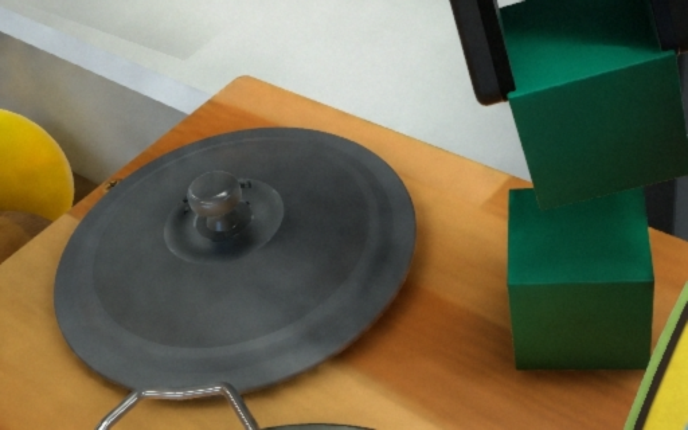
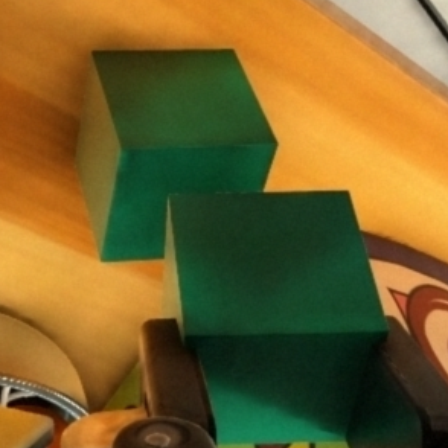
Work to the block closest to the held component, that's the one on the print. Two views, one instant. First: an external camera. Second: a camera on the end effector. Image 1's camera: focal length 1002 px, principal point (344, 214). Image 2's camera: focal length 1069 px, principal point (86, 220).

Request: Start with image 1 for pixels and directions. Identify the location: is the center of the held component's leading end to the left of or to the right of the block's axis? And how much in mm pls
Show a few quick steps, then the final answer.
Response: Leading end at (601, 145), block at (577, 231)
Gap along the axis ≈ 18.3 mm
Pushed straight on, it lands at (601, 210)
Its miss has a component of 24.4 px to the right
Scale that way ≈ 4.81 px/mm
Offset = 24.4 / 4.81 = 5.1 mm
Final answer: 5.1 mm right
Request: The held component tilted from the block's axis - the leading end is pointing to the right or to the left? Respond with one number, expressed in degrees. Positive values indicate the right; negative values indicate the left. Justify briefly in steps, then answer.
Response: Leading end at (601, 145)
20 mm back along its center line: (584, 69)
If it were straight, that would be at (601, 65)
The difference has a component of 16.6 px to the left
At about 5.42 px/mm, that's 16.6 / 5.42 = 3.1 mm
Its tail end leans asin(3.1 / 20) = 9° that way, so its leading end points to the right
Final answer: 9
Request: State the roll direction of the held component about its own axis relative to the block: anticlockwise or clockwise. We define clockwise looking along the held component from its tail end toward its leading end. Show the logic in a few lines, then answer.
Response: Across its leading end, its midline runs from (529, 163) to (674, 127)
Matched to the block, that would run from (529, 157) to (676, 133)
So it's rolled about 7° anticlockwise
Final answer: anticlockwise
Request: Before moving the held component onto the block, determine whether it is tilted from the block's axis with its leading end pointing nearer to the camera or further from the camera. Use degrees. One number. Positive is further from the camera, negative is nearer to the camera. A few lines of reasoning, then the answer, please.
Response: If it were straight, the held component would be seen about 49° from end-on
It's seen about 48° from end-on
Its tail end leans 49 - 48 = 1° nearer to the camera, so its leading end points further from the camera
Final answer: 1
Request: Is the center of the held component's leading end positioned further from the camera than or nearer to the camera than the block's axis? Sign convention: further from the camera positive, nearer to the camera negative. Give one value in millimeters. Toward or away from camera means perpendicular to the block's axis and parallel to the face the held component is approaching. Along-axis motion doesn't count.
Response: 6.6
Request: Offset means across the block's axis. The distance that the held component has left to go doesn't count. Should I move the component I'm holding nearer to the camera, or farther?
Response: I should move it nearer.
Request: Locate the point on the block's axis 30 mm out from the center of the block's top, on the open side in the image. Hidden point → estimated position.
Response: (574, 122)
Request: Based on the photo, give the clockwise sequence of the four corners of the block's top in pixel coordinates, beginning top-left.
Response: (507, 187), (643, 181), (655, 281), (506, 285)
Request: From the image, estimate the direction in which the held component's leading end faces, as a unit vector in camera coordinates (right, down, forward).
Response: [0.33, 0.68, 0.66]
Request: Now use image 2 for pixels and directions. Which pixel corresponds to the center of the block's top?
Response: (187, 205)
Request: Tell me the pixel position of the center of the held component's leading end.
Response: (250, 251)
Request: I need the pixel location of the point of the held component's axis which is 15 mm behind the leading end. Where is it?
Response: (262, 319)
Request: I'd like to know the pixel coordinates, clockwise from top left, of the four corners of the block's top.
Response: (121, 147), (280, 143), (244, 256), (99, 264)
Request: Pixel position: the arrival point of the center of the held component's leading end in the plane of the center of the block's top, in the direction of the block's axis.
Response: (221, 179)
